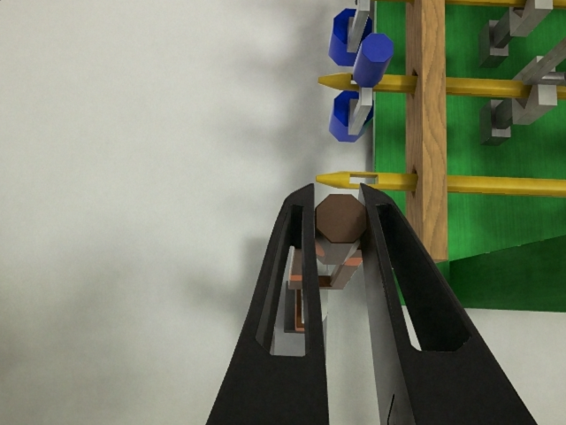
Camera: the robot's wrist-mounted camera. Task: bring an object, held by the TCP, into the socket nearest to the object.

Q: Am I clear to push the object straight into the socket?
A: Not yet. Tilt the object's back end 10° down in the image, pivoting on its leading end. Then guide it straight in.
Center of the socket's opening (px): (300, 307)
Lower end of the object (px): (305, 310)
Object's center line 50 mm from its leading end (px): (313, 289)
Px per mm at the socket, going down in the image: 2.0
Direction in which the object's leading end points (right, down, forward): [-0.02, 0.34, 0.94]

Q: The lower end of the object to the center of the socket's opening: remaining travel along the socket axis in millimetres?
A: Can't tell exactly when looking along the axis: roughly 0 to 25 mm. A side view would settle it.
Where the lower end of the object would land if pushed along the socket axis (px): (304, 309)
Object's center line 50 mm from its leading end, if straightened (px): (313, 312)
